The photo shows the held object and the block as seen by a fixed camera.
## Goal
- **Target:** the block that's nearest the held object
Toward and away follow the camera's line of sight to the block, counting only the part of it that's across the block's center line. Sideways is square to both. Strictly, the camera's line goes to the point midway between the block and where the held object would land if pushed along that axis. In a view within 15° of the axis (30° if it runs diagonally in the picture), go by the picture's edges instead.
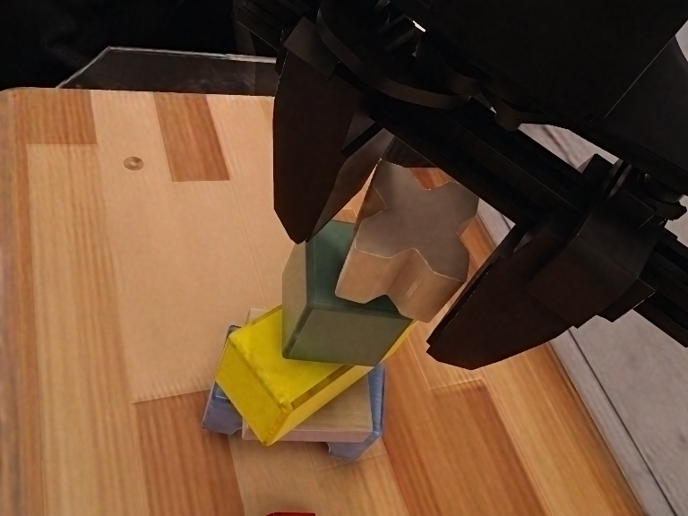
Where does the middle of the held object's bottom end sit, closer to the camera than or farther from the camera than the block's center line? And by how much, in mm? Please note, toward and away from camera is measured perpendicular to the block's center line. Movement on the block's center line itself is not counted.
1.1 mm closer
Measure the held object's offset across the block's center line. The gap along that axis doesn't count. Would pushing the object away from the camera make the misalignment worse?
No
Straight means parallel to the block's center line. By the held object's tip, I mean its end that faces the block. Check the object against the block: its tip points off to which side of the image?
Right
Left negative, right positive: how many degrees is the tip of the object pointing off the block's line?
2°
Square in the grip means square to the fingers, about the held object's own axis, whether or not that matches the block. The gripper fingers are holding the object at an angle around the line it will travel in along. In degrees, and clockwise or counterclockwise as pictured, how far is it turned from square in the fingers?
24 degrees, counterclockwise
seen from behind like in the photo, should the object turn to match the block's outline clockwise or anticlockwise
anticlockwise
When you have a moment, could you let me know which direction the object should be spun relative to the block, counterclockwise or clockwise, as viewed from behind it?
Counterclockwise
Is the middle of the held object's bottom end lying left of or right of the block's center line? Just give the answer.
right
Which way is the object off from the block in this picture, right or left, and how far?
Right, 7.5 mm
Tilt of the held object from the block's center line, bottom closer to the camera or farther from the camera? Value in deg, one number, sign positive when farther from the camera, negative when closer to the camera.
13
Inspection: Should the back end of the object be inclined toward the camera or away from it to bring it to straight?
The back end should be inclined 13° away from the camera.
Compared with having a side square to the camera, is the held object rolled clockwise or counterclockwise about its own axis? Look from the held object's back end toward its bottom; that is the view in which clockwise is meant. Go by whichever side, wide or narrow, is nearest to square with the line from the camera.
counterclockwise
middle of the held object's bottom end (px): [391, 267]
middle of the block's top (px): [360, 263]
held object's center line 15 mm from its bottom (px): [408, 239]
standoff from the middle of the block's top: 6.2 mm
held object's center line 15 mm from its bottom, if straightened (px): [415, 230]
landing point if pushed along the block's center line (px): [383, 281]
